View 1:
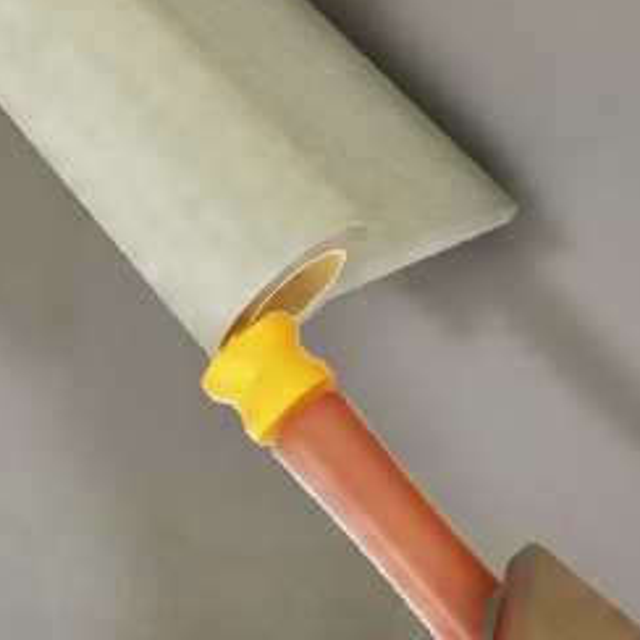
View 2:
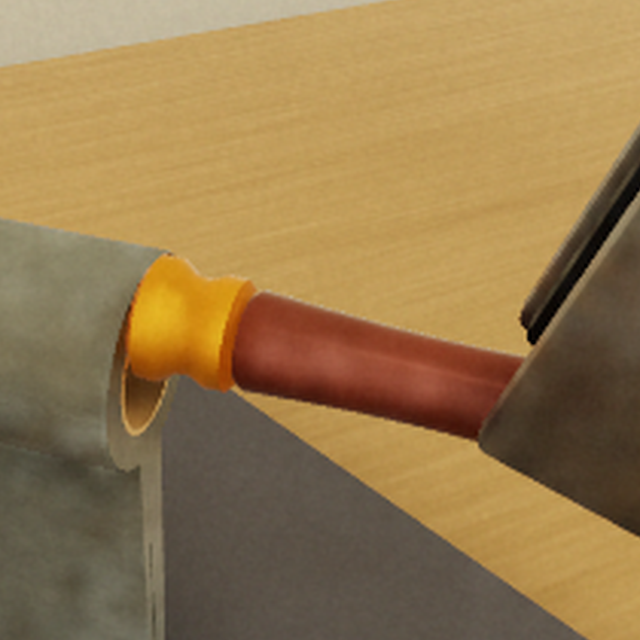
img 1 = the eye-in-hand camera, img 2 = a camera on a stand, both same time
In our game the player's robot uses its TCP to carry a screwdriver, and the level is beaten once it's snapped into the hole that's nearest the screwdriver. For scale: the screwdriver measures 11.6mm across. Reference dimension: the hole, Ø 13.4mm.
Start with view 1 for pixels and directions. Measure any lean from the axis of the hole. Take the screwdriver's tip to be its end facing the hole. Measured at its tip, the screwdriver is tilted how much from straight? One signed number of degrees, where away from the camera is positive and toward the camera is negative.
-2°
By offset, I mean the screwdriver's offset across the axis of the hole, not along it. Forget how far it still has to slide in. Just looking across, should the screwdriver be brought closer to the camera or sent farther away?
farther away
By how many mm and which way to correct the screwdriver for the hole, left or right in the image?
7.6 mm right
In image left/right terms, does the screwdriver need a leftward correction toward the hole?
No
